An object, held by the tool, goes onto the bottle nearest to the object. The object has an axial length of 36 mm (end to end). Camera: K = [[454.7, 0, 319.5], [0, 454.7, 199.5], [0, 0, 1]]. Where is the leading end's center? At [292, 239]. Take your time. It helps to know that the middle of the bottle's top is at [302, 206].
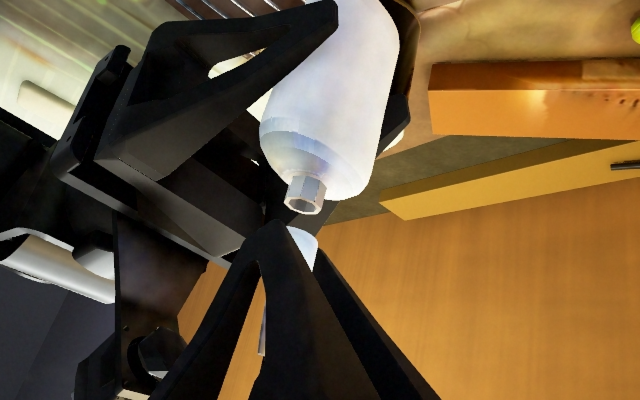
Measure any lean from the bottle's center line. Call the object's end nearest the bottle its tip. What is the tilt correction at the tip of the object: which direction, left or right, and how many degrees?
Right, 2°
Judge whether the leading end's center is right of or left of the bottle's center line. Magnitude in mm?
0.0 mm
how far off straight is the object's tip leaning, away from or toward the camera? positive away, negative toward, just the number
+7°
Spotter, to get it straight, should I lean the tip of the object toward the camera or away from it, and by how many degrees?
Toward the camera, 7°
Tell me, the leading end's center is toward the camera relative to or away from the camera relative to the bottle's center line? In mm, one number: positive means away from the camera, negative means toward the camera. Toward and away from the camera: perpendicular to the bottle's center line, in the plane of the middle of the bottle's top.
+0.6
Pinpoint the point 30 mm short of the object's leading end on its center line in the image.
[266, 335]
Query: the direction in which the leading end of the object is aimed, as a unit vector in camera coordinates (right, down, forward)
[0.20, -0.82, 0.53]
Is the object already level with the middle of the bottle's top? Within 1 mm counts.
no
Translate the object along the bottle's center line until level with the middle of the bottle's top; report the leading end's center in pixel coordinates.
[301, 206]
